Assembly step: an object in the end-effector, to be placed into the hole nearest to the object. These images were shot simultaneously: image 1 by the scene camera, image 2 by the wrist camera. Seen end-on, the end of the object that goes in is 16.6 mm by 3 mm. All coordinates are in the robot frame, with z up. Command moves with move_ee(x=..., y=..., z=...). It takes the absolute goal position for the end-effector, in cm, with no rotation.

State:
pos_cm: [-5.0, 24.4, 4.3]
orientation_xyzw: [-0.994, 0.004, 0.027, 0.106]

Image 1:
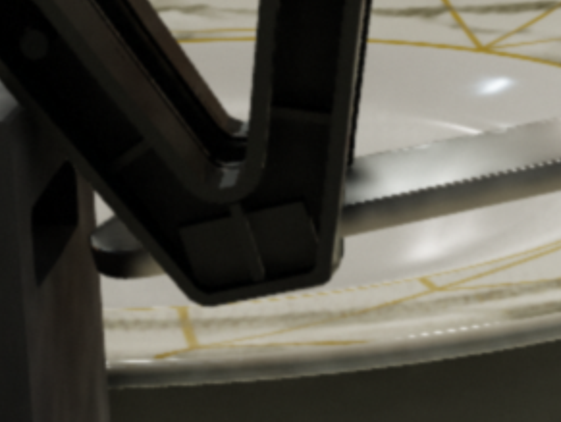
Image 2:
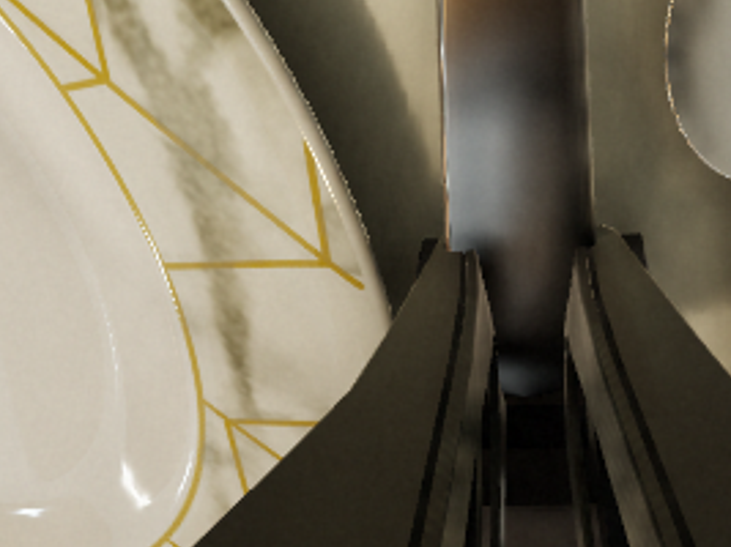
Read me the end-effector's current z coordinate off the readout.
4.3 cm
